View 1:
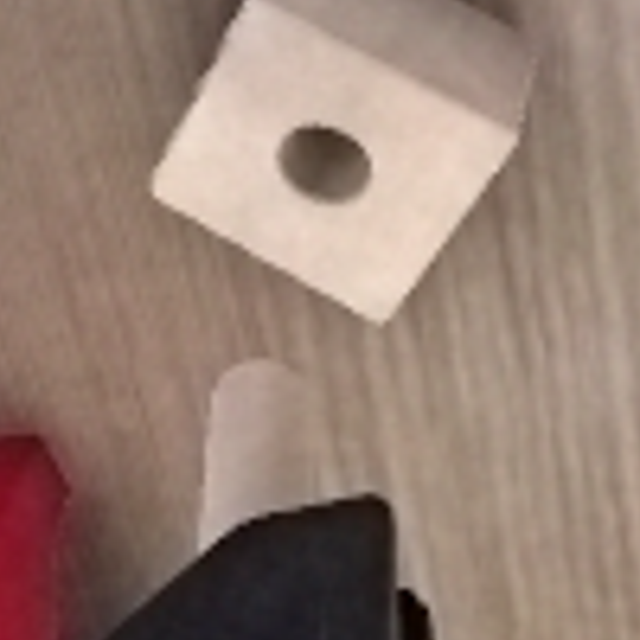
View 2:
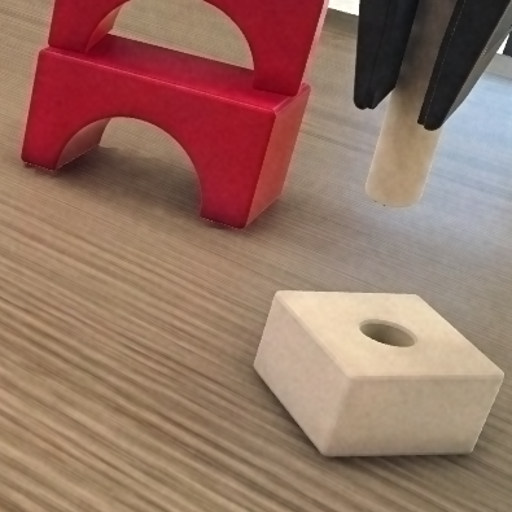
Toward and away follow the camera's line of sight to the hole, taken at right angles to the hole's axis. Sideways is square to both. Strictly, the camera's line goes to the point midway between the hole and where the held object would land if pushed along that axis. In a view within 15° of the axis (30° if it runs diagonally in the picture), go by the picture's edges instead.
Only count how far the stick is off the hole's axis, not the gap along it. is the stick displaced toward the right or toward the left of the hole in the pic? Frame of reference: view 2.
toward the left
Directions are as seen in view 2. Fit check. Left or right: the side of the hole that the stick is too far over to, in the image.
Left
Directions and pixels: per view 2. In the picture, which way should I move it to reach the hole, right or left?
right
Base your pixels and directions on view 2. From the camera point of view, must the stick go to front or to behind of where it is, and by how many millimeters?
To front, 3.8 mm
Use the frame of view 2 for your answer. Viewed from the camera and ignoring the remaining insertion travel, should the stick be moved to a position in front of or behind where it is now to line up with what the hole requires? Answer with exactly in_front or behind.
in_front
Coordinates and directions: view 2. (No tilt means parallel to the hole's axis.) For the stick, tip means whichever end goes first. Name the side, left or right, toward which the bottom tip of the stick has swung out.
right
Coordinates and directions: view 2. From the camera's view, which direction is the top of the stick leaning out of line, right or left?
Left
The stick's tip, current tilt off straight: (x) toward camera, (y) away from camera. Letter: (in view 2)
y
